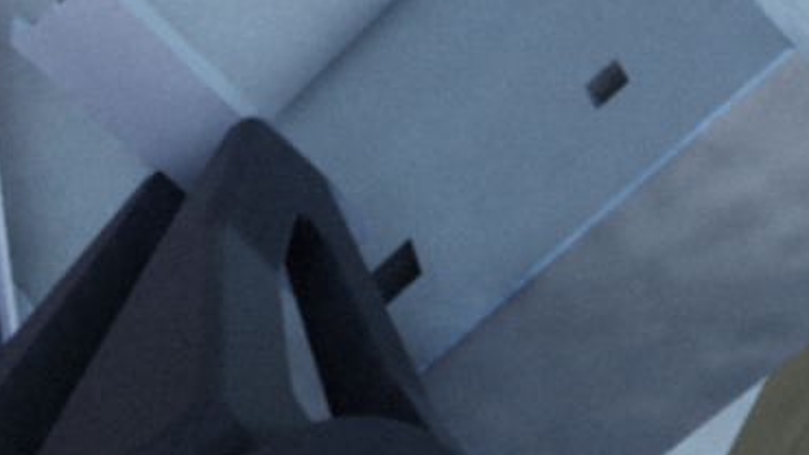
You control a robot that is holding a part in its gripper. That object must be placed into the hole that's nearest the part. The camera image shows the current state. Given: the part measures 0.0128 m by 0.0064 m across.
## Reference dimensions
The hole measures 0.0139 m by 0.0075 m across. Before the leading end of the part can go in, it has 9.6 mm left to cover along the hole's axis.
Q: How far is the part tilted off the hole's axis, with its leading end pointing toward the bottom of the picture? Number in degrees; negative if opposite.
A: 8
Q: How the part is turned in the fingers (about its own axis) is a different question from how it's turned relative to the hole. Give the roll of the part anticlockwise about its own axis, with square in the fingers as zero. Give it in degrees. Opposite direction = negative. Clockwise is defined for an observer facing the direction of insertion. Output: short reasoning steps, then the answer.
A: Across its leading end, its midline runs from (288, 280) to (365, 224)
Square in the fingers, that would run from (288, 273) to (366, 231)
So it's rolled about 12° anticlockwise
Final answer: 12
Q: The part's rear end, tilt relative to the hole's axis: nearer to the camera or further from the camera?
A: nearer
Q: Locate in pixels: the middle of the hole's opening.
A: (379, 288)
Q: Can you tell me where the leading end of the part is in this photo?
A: (326, 253)
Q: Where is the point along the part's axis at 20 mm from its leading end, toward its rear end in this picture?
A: (226, 159)
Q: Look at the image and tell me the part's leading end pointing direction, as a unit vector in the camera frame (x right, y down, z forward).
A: [0.65, 0.63, 0.42]
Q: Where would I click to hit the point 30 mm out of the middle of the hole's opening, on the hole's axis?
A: (207, 175)
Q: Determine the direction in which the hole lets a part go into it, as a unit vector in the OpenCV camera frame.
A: [0.75, 0.52, 0.40]
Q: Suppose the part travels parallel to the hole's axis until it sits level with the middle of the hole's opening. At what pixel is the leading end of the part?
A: (379, 287)
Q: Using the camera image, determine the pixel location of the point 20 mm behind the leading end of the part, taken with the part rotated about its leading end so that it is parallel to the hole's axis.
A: (210, 176)
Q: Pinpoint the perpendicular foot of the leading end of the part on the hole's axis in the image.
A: (326, 254)
